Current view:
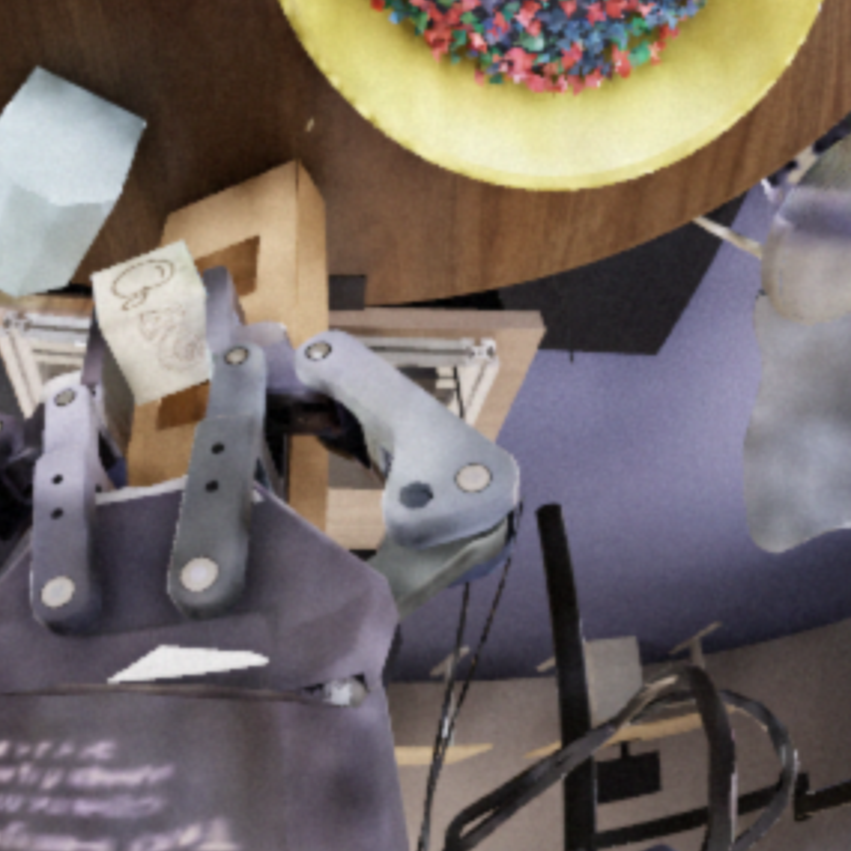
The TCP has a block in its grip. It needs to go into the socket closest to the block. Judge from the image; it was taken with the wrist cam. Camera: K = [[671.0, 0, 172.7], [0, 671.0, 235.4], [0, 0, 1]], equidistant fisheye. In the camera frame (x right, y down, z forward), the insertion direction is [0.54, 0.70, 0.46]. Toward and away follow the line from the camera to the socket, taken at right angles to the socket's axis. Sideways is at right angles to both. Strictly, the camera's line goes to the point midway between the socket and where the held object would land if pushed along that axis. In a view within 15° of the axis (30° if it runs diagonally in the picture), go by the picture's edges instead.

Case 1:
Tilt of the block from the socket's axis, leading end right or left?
Left
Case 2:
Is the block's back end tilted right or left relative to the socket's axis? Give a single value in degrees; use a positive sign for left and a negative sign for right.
-15
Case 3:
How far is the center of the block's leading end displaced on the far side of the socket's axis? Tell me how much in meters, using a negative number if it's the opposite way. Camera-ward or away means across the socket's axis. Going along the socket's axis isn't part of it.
0.0019
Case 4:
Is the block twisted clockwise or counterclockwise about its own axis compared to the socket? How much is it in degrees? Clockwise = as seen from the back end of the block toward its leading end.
Counterclockwise, 23°
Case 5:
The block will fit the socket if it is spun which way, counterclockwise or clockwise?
clockwise
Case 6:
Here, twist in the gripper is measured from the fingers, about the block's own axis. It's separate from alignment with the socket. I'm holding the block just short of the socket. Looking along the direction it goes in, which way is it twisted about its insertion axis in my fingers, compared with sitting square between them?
Counterclockwise
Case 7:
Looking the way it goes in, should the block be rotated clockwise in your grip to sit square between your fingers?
Yes
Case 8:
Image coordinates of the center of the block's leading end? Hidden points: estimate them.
(177, 358)
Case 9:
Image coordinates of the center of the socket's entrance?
(203, 380)
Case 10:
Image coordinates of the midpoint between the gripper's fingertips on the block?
(170, 309)
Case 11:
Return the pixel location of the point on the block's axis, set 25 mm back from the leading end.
(149, 293)
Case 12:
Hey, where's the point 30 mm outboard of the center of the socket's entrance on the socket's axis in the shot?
(148, 319)
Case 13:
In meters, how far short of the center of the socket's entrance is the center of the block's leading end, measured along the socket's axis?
0.0117 m
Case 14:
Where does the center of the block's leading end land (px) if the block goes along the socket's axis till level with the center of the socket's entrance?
(197, 381)
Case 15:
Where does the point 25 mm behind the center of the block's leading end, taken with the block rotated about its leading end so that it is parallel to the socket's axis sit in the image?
(129, 305)
